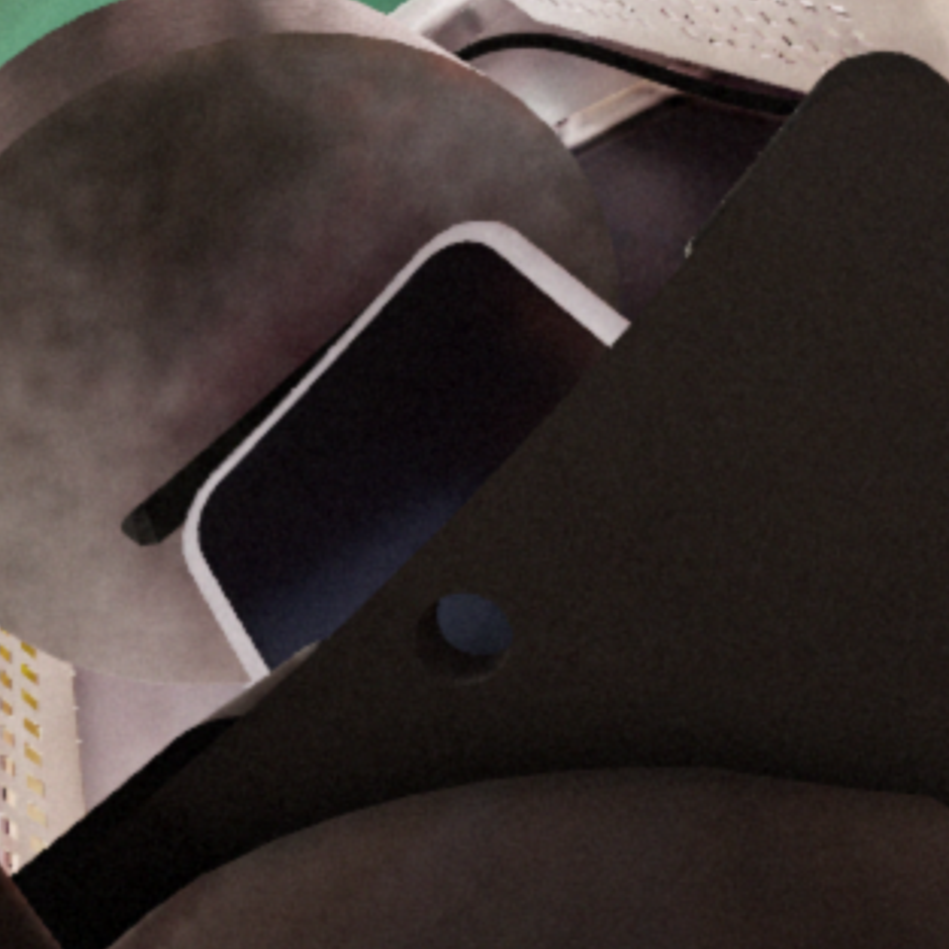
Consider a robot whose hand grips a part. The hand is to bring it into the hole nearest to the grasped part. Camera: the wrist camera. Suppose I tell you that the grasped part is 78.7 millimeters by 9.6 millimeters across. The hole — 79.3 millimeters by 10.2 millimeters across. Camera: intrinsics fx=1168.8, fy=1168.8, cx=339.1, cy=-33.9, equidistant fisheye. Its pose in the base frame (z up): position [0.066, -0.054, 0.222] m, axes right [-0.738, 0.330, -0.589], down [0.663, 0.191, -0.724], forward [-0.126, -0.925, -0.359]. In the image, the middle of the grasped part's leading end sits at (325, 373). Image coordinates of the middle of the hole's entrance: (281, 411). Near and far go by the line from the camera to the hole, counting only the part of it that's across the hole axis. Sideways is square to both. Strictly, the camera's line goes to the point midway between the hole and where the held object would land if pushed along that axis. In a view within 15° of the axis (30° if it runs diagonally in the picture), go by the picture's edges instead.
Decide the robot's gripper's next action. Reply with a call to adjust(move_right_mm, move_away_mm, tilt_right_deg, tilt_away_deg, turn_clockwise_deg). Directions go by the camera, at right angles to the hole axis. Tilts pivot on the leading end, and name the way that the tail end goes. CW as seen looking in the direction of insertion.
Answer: adjust(-10.3, 15.8, -4, -9, 6)
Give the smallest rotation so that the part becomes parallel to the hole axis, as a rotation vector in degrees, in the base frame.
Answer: [10, 0, -2]
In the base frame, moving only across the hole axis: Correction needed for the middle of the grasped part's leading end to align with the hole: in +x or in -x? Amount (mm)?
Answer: 14 mm +x
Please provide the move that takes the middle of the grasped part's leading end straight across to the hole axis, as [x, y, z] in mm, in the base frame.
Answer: [13.8, 0.0, -12.9]
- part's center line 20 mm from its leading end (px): (381, 442)
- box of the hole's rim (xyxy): [123, 263, 443, 545]
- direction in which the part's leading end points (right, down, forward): [-0.45, -0.29, 0.84]
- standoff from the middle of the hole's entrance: 18 mm
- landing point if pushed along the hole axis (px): (293, 325)
